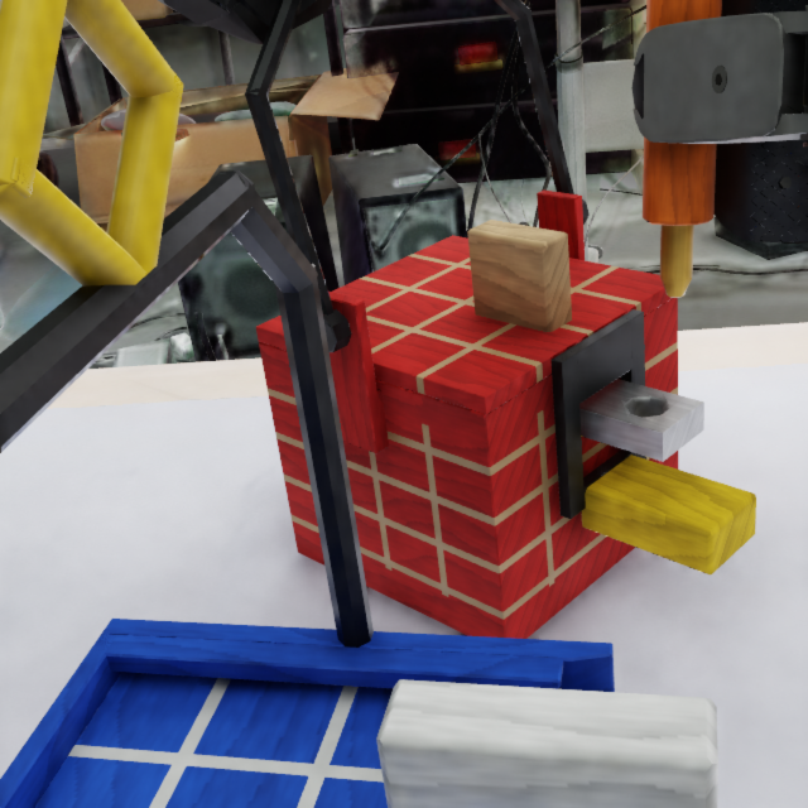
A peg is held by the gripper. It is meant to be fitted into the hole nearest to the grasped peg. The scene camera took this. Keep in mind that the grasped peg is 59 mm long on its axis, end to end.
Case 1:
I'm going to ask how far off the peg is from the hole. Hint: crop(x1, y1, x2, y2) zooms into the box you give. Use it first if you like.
crop(388, 80, 808, 500)
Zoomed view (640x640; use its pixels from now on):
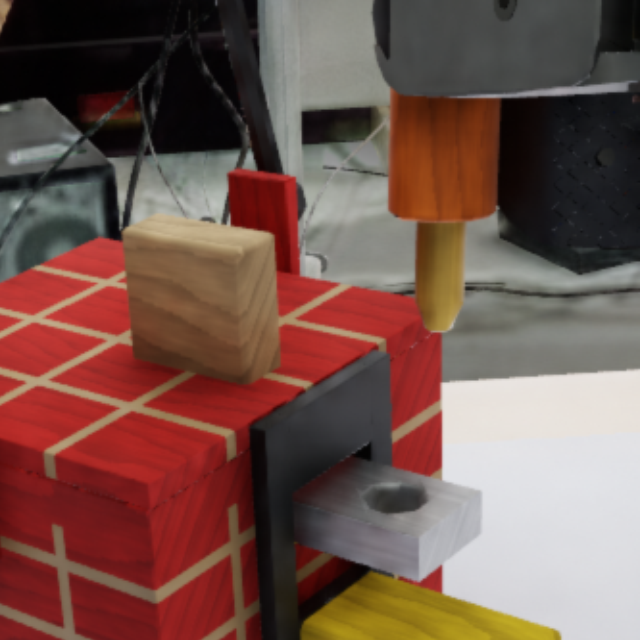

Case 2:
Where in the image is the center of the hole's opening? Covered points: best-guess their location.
[394, 497]

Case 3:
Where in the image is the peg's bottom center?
[438, 330]

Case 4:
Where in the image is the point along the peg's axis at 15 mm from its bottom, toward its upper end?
[441, 217]

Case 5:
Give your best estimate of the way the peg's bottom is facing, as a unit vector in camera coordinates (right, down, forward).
[0.03, 0.97, 0.26]

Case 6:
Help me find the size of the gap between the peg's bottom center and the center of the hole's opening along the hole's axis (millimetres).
22.6

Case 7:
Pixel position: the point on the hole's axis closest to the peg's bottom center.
[391, 346]

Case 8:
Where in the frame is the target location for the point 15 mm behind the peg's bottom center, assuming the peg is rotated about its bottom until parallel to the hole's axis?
[437, 223]

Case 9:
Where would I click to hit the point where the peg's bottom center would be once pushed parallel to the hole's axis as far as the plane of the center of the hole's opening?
[439, 480]

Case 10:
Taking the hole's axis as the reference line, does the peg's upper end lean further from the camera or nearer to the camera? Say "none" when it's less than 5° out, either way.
Further

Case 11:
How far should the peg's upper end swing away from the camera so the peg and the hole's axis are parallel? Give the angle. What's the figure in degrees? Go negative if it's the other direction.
-13

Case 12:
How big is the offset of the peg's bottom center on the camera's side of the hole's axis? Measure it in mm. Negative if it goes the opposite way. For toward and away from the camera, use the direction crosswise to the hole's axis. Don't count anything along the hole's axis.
-5.0

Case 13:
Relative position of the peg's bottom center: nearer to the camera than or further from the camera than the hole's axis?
Further

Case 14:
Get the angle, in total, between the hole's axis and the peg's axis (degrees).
13
